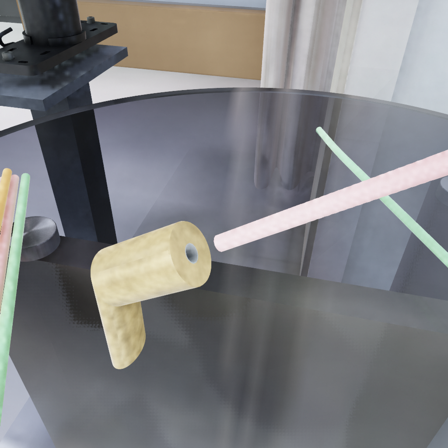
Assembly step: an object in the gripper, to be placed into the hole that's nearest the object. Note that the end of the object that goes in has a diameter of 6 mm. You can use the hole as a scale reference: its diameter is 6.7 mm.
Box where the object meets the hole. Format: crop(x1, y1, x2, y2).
crop(140, 180, 310, 350)
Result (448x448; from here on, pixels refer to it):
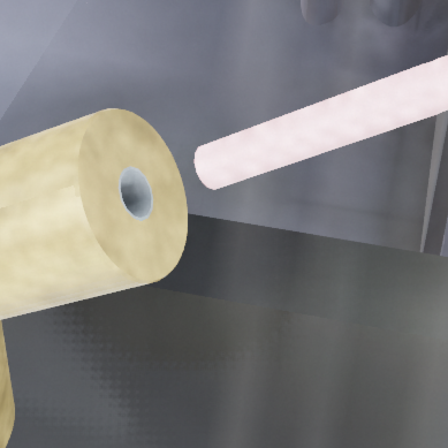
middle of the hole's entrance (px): [136, 193]
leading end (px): [208, 167]
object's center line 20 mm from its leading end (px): [339, 120]
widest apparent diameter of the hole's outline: 49 px
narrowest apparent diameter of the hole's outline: 28 px
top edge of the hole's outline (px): [129, 169]
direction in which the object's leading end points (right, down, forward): [-0.79, 0.30, 0.54]
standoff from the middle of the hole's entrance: 12 mm
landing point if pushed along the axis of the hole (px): [133, 189]
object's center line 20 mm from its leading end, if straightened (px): [345, 126]
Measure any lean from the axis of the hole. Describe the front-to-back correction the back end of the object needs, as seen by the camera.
Leaning away from the camera
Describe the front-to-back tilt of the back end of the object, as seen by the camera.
Leaning toward the camera
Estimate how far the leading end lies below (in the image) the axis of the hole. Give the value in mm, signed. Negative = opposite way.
-1
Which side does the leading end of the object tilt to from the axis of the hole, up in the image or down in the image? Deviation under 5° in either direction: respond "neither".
neither
